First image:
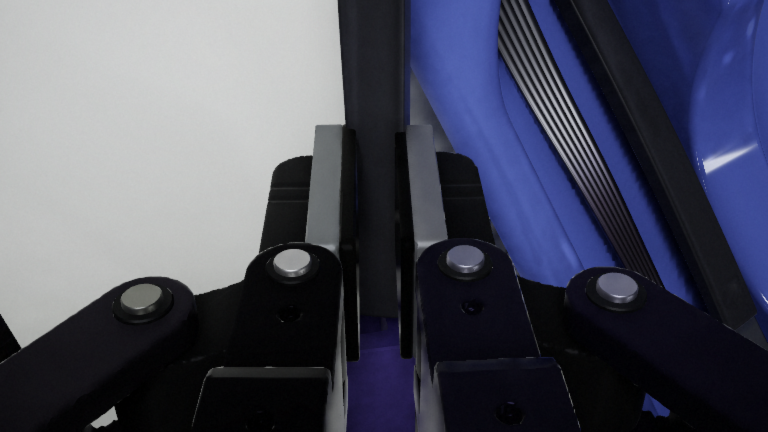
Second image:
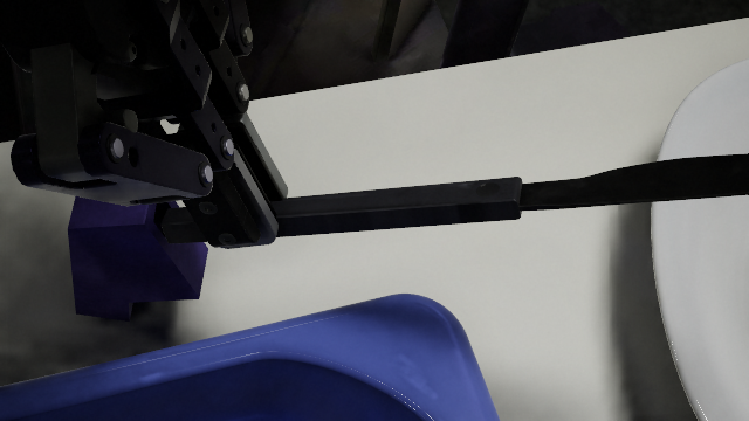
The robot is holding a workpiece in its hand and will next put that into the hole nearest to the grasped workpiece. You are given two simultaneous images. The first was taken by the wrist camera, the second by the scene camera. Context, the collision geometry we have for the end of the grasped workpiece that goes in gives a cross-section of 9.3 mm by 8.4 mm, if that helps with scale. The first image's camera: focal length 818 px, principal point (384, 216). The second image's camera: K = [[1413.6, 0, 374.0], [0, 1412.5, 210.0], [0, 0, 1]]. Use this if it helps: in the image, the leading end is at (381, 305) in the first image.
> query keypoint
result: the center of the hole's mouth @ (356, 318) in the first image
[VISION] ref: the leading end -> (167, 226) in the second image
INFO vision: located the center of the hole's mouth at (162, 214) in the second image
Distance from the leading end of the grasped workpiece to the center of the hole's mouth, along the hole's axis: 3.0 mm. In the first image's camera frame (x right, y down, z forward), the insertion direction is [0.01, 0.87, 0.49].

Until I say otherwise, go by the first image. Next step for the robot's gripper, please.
Roll the workpiece 19.6° counterclockwise, as seen from its tail end. Shift the workpiece 5.1 mm left. Then push it straight in.

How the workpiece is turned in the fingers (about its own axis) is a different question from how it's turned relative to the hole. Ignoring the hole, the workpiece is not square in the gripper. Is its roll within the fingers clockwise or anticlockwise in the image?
Clockwise

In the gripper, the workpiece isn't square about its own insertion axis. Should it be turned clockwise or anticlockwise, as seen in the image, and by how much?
anticlockwise, 10.3°

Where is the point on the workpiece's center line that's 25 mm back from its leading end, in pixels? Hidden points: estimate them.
(378, 191)

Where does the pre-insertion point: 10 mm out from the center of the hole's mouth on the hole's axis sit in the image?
(354, 275)

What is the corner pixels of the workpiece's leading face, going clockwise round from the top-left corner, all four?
(364, 291), (406, 294), (400, 320), (356, 316)

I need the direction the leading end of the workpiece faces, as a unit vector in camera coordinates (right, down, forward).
[0.02, 0.87, 0.50]

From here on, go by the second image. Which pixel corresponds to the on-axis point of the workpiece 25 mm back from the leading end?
(242, 219)

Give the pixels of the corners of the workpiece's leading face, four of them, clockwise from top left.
(167, 207), (175, 228), (167, 245), (159, 223)

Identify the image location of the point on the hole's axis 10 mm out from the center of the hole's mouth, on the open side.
(191, 212)

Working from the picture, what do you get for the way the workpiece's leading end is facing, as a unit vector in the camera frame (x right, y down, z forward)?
[-0.96, 0.08, 0.28]

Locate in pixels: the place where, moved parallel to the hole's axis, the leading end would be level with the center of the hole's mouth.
(158, 226)

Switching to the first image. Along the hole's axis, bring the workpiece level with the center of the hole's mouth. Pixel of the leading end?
(382, 317)
